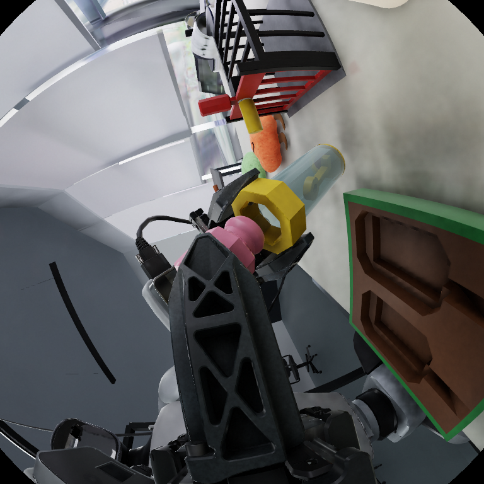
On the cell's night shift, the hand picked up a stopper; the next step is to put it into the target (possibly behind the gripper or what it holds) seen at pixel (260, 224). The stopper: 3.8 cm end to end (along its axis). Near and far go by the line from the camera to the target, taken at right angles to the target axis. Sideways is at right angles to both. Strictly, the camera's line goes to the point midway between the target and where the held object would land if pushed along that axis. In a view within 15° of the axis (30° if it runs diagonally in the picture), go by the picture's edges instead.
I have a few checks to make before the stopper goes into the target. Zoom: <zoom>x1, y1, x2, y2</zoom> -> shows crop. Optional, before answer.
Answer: <zoom>210, 180, 310, 280</zoom>
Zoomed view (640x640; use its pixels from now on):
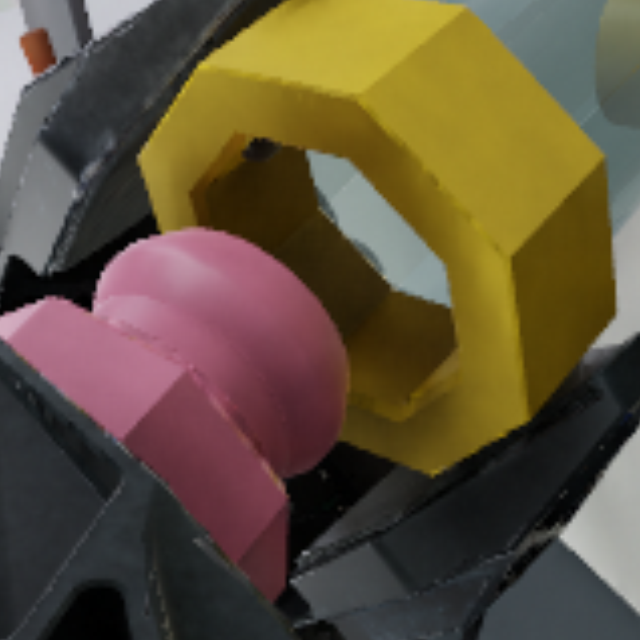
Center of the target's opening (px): (322, 282)
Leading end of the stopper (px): (249, 324)
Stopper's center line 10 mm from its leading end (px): (173, 409)
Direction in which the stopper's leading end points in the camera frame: [0.58, -0.65, 0.49]
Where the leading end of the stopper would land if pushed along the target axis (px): (280, 296)
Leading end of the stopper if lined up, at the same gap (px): (291, 311)
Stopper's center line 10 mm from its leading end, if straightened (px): (164, 402)
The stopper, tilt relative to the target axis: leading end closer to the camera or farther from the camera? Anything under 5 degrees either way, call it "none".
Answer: none
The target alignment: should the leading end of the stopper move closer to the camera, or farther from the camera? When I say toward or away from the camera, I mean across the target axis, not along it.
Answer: Closer
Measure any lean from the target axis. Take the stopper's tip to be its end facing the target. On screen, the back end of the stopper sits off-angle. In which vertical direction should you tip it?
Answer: Up
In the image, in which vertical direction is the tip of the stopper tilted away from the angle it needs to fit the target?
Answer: Up
